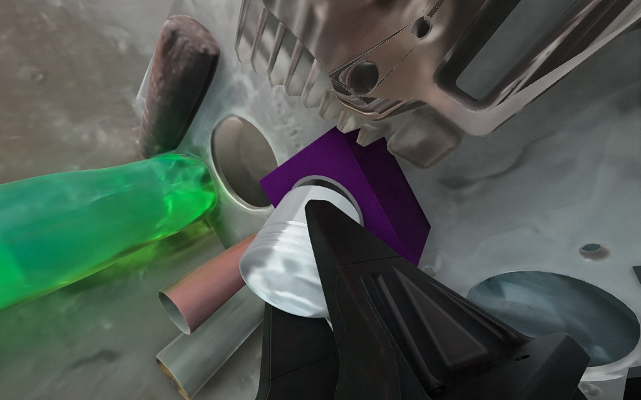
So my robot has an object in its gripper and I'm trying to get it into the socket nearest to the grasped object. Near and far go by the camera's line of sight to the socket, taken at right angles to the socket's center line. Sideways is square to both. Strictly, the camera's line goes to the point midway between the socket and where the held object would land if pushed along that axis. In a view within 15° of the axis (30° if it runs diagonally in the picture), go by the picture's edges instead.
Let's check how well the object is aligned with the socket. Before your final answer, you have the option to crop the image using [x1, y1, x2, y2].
[200, 130, 410, 340]
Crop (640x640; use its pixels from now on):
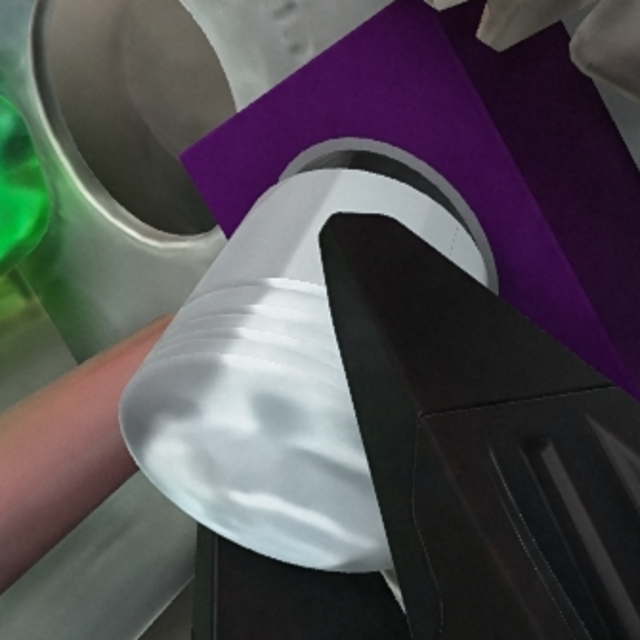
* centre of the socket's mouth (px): (373, 264)
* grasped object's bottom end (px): (362, 274)
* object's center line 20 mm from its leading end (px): (326, 357)
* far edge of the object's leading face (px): (297, 330)
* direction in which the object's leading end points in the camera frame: [0.27, -0.57, 0.77]
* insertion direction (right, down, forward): [0.53, -0.38, 0.76]
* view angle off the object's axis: 44 degrees
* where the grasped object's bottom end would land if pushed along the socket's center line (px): (388, 252)
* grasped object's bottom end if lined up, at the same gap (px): (347, 286)
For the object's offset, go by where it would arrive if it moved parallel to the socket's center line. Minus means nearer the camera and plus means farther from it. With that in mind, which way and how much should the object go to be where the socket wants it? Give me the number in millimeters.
+4.8 mm
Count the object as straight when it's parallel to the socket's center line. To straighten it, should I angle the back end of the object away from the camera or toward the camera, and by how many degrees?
Away from the camera, 3 degrees
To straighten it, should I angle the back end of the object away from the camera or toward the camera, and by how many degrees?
Away from the camera, 3 degrees
